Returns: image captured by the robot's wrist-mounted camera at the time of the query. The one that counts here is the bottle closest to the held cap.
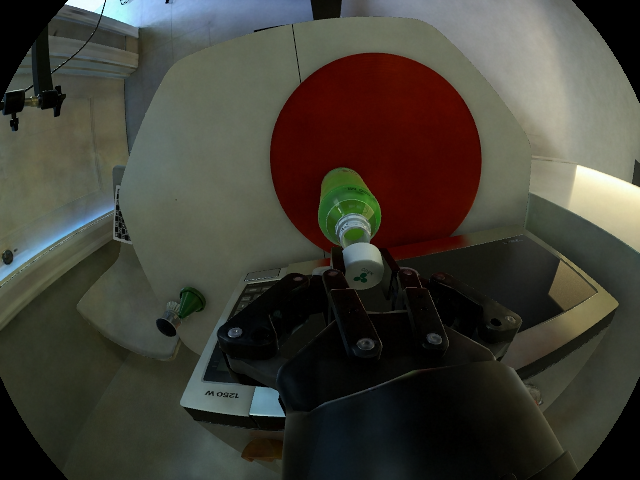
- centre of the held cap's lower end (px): (359, 258)
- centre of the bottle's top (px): (355, 240)
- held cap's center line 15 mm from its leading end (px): (362, 273)
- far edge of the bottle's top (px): (358, 253)
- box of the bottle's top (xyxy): [340, 226, 370, 253]
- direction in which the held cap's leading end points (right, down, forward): [0.01, -0.62, 0.78]
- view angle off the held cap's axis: 44°
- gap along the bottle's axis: 30.0 mm
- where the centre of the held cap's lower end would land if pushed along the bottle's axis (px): (355, 240)
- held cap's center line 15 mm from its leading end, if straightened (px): (362, 269)
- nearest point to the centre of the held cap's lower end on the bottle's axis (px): (359, 258)
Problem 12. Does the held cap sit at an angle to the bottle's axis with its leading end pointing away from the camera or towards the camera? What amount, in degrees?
towards, 14°
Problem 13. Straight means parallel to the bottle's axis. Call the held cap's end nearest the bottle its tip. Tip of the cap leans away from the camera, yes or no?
No
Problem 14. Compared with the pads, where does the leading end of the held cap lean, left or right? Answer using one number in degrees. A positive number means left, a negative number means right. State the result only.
0
